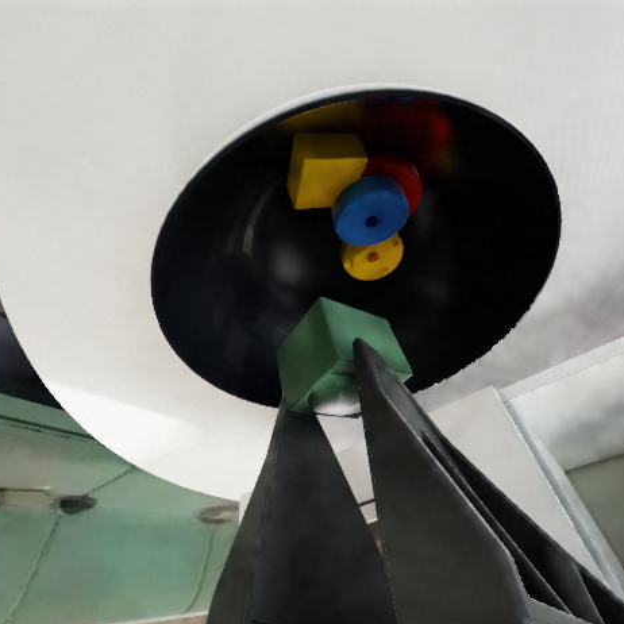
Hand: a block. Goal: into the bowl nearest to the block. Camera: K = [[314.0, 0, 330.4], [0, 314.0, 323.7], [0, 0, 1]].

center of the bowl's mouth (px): (362, 319)
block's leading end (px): (331, 335)
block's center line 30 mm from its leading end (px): (349, 392)
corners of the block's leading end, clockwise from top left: (319, 294), (387, 319), (340, 365), (275, 351)
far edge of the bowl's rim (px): (377, 403)
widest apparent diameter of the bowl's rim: 410 px
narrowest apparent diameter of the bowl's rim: 297 px
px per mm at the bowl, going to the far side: 1.5
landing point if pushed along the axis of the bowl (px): (330, 329)
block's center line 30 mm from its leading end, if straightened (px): (343, 393)
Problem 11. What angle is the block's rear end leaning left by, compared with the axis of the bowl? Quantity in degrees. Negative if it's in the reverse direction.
-5
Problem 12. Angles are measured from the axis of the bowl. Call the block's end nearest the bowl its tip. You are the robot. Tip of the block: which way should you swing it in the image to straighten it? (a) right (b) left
a
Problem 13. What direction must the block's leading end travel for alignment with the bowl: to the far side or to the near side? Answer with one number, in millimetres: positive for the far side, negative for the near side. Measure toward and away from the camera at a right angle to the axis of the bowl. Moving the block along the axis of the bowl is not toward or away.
-1.0
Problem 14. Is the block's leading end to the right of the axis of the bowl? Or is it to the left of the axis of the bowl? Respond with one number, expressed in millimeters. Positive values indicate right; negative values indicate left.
-15.0
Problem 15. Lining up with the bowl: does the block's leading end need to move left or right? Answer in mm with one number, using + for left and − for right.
-15.0
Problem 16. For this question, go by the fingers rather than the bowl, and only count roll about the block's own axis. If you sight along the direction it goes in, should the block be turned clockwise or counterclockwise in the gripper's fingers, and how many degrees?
Clockwise, 11 degrees
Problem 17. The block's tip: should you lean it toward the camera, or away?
away
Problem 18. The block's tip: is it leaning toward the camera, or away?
toward
